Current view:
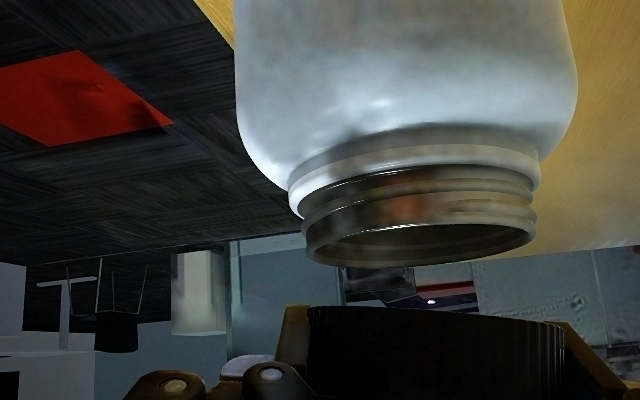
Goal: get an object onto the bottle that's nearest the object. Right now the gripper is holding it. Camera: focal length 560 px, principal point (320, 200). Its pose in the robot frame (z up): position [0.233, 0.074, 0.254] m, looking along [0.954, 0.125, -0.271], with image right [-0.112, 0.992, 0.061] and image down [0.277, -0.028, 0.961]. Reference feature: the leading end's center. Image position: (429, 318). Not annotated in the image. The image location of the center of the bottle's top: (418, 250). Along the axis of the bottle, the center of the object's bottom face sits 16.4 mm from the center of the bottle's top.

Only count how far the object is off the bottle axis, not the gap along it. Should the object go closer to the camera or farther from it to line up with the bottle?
Closer
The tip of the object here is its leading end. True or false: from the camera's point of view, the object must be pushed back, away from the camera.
False
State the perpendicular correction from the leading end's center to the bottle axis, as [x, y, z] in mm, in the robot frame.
[-14.6, -5.7, 0.0]
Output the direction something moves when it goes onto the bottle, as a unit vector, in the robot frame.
[0.00, 0.00, -1.00]
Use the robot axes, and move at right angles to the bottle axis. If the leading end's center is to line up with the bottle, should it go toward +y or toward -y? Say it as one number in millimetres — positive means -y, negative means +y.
5.7
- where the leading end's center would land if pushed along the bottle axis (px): (423, 259)
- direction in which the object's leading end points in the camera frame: [0.09, -0.97, 0.24]
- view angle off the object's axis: 87°
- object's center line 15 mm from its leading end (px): (427, 374)
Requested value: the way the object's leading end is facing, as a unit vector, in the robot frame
[-0.05, 0.14, -0.99]
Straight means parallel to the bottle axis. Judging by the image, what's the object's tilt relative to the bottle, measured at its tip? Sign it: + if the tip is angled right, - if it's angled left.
9°
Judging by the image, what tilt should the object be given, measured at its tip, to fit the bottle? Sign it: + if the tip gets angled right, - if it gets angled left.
-9°
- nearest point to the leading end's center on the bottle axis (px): (425, 314)
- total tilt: 9°
